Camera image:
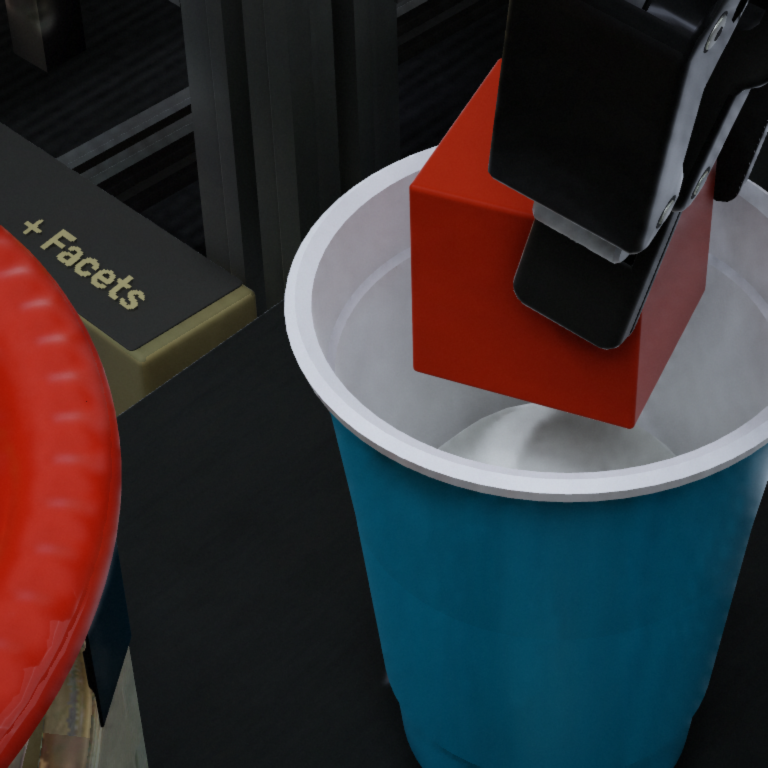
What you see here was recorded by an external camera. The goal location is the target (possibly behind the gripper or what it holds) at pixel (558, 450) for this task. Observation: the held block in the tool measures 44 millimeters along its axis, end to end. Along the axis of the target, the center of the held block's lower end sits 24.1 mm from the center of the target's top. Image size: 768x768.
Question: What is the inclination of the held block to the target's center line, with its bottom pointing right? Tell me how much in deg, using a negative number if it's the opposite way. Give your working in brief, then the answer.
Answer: Bottom at (561, 330)
10 mm back along its center line: (563, 290)
If it were straight, that would be at (563, 291)
The difference has a component of 0.0 px left
At about 5.32 px/mm, that's 0.0 / 5.32 = 0.0 mm
Its top leans asin(0.0 / 10) = 0° that way
Answer: 0

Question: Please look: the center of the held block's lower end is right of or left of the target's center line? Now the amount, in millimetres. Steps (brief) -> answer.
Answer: Bottom at (561, 330), target at (558, 450)
Gap along the axis ≈ 24.1 mm
Pushed straight on, it lands at (558, 420)
Its miss has a component of 1.5 px left
Scale that way ≈ 5.08 px/mm
Offset = 1.5 / 5.08 = 0.3 mm
Answer: left, 0.3 mm

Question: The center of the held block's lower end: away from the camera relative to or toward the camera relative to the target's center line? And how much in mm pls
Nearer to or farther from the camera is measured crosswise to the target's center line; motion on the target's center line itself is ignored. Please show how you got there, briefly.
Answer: Bottom at (561, 330), target at (558, 450)
Gap along the axis ≈ 24.1 mm
Pushed straight on, it lands at (558, 420)
Its miss has a component of 29.3 px away from the camera
Scale that way ≈ 3.55 px/mm
Offset = 29.3 / 3.55 = 8.3 mm
Answer: away, 8.3 mm

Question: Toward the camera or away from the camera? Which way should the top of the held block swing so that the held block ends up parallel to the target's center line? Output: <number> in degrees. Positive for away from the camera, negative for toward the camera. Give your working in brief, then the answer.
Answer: If it were straight, the held block would be seen about 48° from end-on
It's seen about 50° from end-on
Its top leans 50 - 48 = 2° away from the camera, so its bottom points toward the camera
Answer: -2

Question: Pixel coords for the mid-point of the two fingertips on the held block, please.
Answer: (628, 246)

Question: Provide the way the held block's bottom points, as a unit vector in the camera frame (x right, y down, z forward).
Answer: [0.02, 0.74, 0.67]

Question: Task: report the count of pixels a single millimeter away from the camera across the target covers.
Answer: 3.6

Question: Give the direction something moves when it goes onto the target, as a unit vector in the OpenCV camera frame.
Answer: [0.03, 0.73, 0.69]

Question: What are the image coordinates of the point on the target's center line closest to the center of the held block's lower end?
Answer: (561, 359)
